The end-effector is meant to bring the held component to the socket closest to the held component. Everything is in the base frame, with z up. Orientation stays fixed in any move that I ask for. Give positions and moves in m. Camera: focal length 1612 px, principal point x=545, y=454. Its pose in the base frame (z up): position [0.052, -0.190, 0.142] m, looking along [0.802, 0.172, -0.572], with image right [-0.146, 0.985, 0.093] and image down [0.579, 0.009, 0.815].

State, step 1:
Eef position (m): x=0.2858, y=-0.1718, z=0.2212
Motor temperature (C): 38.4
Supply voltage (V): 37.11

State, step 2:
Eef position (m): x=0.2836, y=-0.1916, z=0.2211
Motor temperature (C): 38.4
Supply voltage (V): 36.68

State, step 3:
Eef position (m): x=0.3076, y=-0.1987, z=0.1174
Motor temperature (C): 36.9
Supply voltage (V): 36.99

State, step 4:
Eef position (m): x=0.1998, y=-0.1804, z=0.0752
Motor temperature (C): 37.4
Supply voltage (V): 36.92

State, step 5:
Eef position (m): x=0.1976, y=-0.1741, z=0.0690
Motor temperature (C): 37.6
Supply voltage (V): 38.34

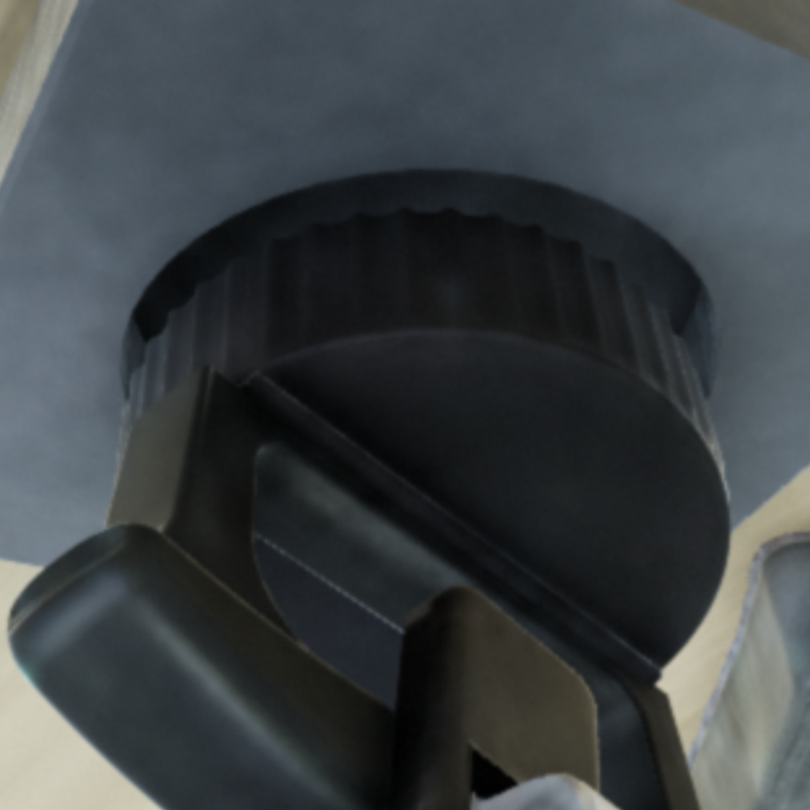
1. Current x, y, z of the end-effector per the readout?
x=0.1976, y=-0.1741, z=0.0690

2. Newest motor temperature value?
37.6 C

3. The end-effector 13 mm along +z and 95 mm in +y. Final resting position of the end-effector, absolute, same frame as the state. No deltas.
x=0.1976, y=-0.0791, z=0.0820

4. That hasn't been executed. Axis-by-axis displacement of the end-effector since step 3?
x=-0.1100, y=0.0246, z=-0.0484

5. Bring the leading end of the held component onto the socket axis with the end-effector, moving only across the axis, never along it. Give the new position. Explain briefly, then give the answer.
Now at x=0.1976, y=-0.1741, z=0.0690
Move by x=-0.0010, y=0.0014, z=0.0000
x: 0.1976 - 0.0010 = 0.1966
y: -0.1741 + 0.0014 = -0.1727
z: 0.0690 + 0.0000 = 0.0690
Answer: x=0.1966, y=-0.1727, z=0.0690
